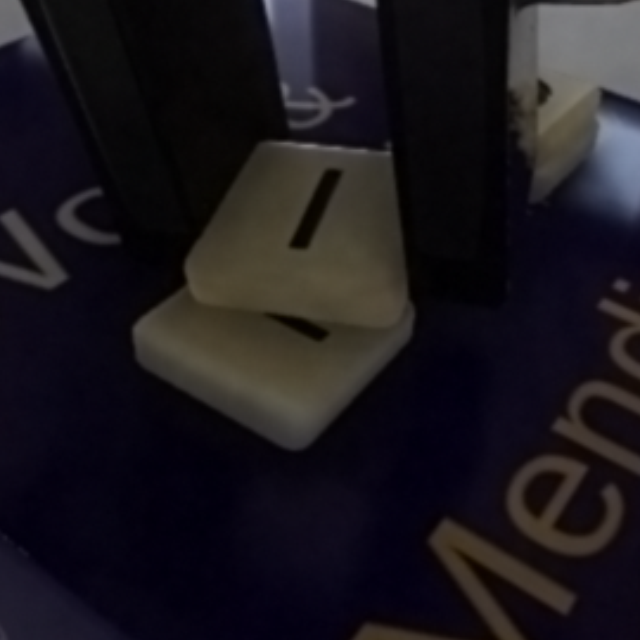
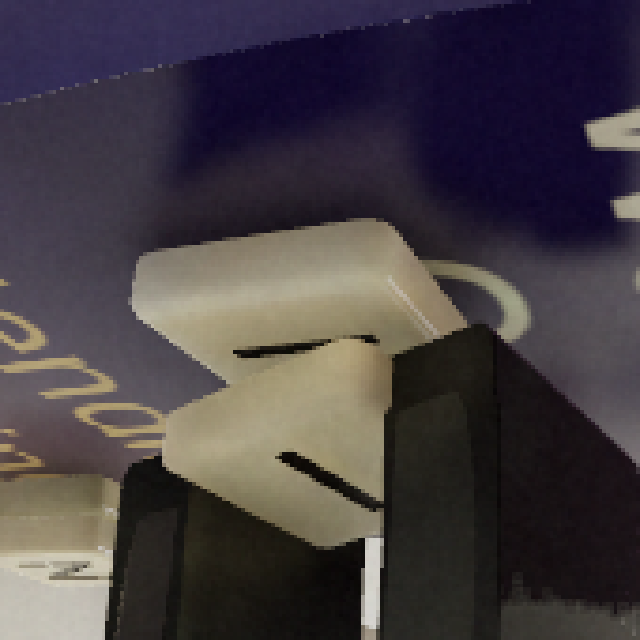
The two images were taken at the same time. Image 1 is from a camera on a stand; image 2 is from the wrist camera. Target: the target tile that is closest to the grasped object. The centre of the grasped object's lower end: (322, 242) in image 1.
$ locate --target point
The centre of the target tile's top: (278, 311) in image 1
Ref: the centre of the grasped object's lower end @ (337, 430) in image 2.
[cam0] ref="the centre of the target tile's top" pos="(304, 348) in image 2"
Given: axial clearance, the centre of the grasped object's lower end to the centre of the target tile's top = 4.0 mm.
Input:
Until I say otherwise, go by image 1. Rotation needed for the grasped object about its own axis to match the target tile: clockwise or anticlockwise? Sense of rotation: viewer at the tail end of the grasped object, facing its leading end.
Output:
clockwise
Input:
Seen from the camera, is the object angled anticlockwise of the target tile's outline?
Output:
Yes
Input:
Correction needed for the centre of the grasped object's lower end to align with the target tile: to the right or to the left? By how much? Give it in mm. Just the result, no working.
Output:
left, 3.9 mm
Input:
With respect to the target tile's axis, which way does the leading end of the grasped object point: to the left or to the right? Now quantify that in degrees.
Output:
right, 9°
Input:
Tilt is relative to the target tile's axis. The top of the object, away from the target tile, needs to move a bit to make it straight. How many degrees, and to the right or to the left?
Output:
9° to the right
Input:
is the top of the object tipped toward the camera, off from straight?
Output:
yes
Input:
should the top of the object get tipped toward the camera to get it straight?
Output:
no
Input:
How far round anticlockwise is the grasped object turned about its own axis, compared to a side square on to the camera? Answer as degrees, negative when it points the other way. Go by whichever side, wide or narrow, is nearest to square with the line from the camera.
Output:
-24
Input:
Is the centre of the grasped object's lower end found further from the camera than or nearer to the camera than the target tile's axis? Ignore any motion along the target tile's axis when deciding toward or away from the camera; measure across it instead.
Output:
further
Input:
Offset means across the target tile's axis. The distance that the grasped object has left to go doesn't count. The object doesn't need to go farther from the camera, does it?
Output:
No, it doesn't.
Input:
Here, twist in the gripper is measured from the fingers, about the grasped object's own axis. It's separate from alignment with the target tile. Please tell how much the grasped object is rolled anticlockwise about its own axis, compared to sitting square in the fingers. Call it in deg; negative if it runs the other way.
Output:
1
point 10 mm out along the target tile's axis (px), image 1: (278, 222)
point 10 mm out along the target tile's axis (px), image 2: (295, 483)
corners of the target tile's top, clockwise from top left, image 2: (117, 311), (382, 274), (475, 383), (246, 404)
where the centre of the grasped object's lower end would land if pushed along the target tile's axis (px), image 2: (340, 380)
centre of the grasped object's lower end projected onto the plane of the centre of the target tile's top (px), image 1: (321, 276)
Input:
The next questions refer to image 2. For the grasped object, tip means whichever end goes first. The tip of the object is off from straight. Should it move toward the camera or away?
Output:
toward
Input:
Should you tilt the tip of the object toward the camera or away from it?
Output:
toward
